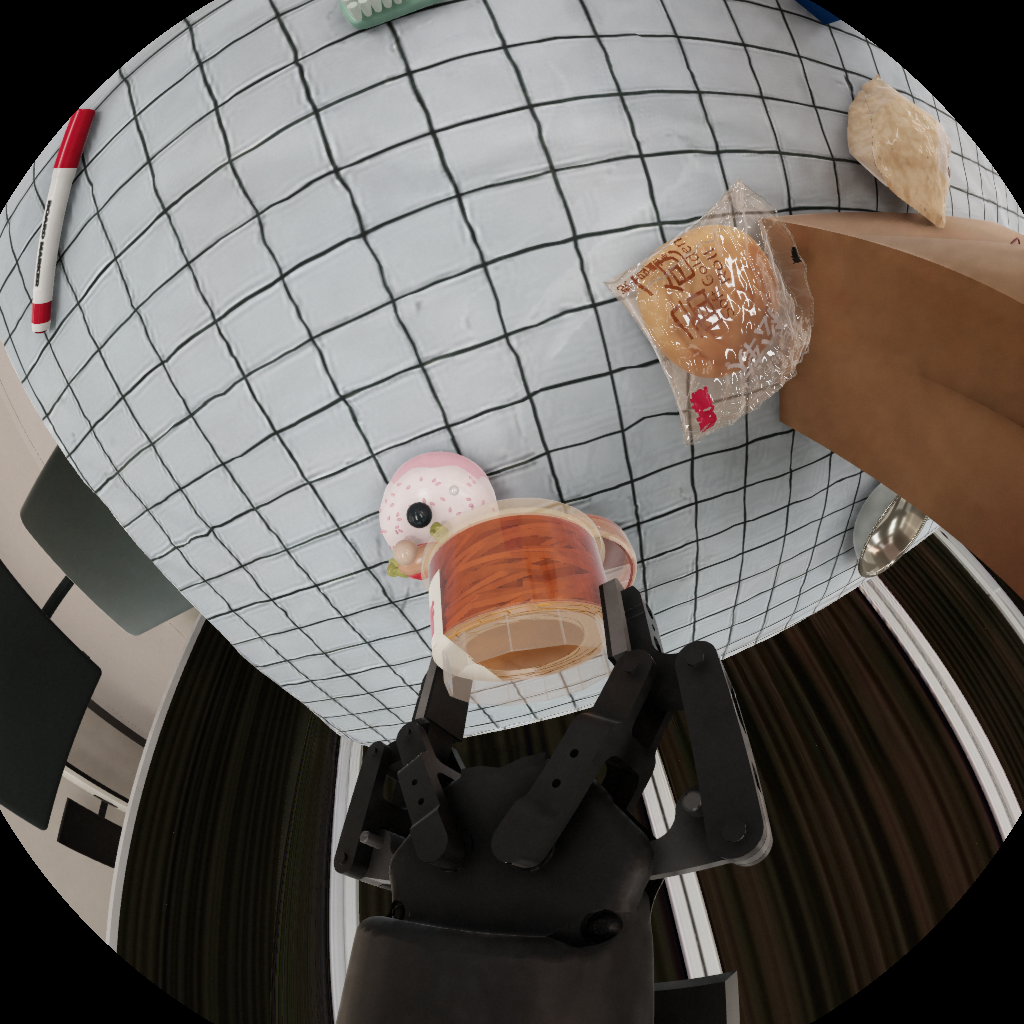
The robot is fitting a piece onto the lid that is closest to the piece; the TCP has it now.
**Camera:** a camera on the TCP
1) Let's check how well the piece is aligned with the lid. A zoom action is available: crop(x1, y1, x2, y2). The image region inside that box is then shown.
crop(270, 340, 760, 830)
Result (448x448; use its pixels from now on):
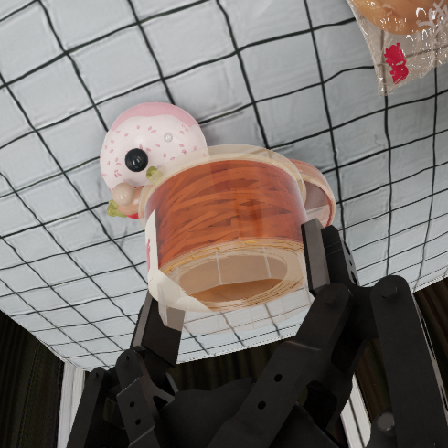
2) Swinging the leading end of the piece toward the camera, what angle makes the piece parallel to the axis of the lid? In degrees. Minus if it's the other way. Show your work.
If it were straight, the piece would be seen about 43° from end-on
It's seen about 54° from end-on
Its back end leans 54 - 43 = 11° away from the camera, so its leading end points toward the camera
Final answer: -11
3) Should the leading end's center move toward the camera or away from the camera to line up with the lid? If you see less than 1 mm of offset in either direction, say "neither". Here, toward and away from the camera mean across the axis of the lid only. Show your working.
Leading end at [221, 201], lid at [277, 224]
Gap along the axis ≈ 10.7 mm
Pushed straight on, it lands at [219, 187]
Its miss has a component of 50.2 px toward the camera
Scale that way ≈ 1.26 px/mm
Offset = 50.2 / 1.26 = 39.8 mm
Final answer: Away
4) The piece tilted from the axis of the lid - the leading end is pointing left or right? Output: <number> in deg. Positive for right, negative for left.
2
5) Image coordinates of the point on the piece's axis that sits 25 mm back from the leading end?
[229, 243]
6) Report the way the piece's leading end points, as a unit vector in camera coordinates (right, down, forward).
[-0.13, -0.73, 0.67]
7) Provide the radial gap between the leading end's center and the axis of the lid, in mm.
47.7
